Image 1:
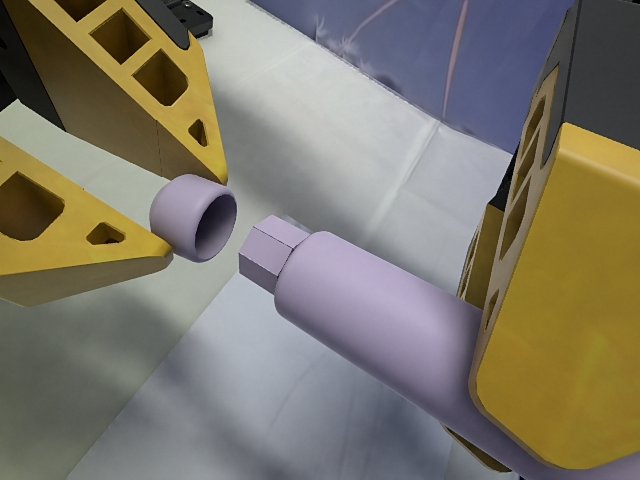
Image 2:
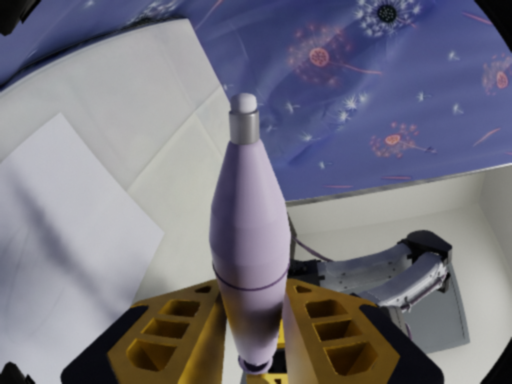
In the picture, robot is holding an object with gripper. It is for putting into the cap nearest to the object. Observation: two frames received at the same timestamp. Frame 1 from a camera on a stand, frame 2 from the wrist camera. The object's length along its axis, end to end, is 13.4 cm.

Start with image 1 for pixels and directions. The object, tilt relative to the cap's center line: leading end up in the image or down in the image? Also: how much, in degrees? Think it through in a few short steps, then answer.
Leading end at (262, 246)
50 mm back along its center line: (464, 363)
If it were straight, that would be at (468, 331)
The difference has a component of 29.2 px down in the image
At about 5.06 px/mm, that's 29.2 / 5.06 = 5.8 mm
Its tail end leans asin(5.8 / 50) = 7° that way, so its leading end points up in the image
So: 7° up
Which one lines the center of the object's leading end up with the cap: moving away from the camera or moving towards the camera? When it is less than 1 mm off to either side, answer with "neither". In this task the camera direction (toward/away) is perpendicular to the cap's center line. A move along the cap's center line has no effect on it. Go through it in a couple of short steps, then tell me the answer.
Leading end at (262, 246), cap at (216, 226)
Gap along the axis ≈ 15.5 mm
Pushed straight in, it lands at (208, 224)
Its miss has a component of 9.2 px towards the camera
Scale that way ≈ 1.92 px/mm
Offset = 9.2 / 1.92 = 4.8 mm
So: away
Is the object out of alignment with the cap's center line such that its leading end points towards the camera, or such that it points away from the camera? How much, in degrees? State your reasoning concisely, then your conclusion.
If it were straight, the object would be seen about 70° from end-on
It's seen about 59° from end-on
Its tail end leans 70 - 59 = 11° towards the camera, so its leading end points away from the camera
So: 11° away
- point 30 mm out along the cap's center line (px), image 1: (320, 269)
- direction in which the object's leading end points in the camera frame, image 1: [-0.81, -0.43, 0.40]
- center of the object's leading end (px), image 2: (256, 353)
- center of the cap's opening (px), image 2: (253, 358)
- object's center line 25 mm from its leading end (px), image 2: (255, 338)
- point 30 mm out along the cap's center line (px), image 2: (244, 353)
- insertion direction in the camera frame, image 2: [0.16, 0.70, 0.70]
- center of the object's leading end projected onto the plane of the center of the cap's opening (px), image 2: (260, 355)
